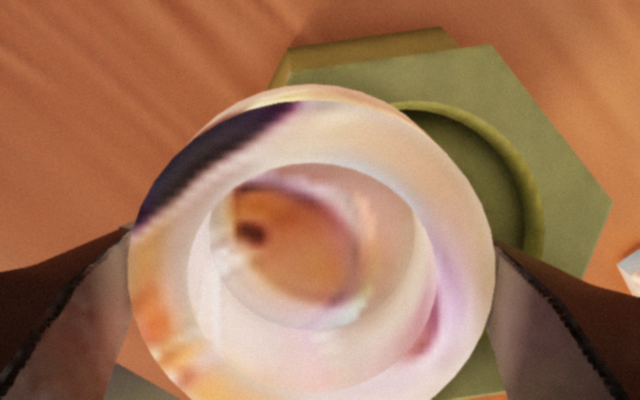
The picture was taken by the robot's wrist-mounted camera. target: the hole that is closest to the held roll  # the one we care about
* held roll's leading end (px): (312, 236)
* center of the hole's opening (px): (416, 230)
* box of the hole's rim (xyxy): [286, 101, 544, 359]
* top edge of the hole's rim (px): (416, 100)
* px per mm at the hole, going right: 5.1
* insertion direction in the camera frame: [-0.01, 0.00, 1.00]
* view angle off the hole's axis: 10.0 deg
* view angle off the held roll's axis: 20.0 deg
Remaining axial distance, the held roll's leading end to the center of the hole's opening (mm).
Unclear when looking along the axis: probably 17 to 30 mm. A side view would settle it.
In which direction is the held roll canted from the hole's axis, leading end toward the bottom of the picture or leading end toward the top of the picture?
up
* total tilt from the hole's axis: 16.6 deg
